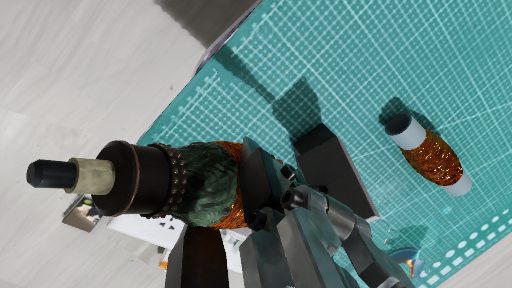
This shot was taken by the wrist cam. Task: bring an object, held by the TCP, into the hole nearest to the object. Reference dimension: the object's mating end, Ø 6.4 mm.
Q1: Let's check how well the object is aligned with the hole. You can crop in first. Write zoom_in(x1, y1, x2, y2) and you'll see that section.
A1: zoom_in(270, 150, 370, 250)
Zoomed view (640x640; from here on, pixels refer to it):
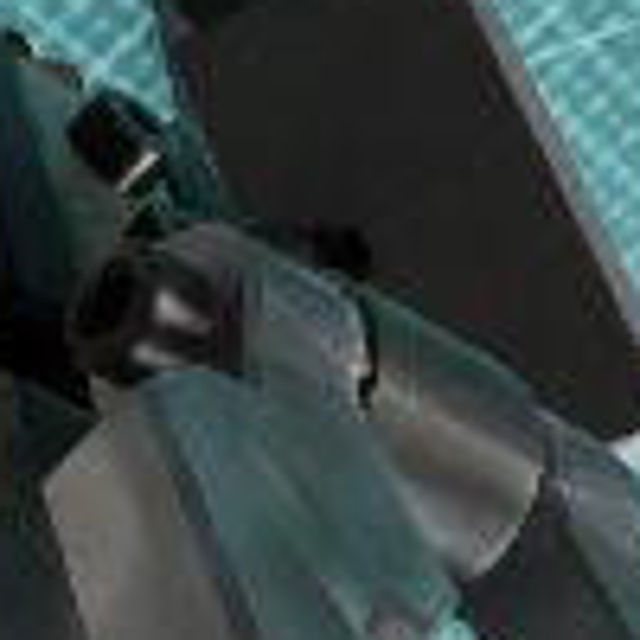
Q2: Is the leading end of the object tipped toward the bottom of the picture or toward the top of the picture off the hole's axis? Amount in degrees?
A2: Hard to tell from this view: probably between 60.0° up and 12.0° down. A closer look or another angle would help.
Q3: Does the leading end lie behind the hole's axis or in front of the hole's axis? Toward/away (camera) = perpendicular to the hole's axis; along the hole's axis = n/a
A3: behind
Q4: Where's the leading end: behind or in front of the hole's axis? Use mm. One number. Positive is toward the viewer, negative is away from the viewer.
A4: -4
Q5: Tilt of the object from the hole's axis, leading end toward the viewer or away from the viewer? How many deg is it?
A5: Hard to tell from this view: probably between 65.0° toward and 7.0° away. A closer look or another angle would help.
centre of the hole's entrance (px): (334, 255)
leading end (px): (291, 253)
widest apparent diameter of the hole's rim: 72 px
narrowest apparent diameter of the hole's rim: 69 px
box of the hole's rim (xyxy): [299, 219, 369, 291]
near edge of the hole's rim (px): (366, 268)
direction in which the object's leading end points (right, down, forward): [0.59, 0.14, 0.80]
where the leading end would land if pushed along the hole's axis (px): (299, 256)
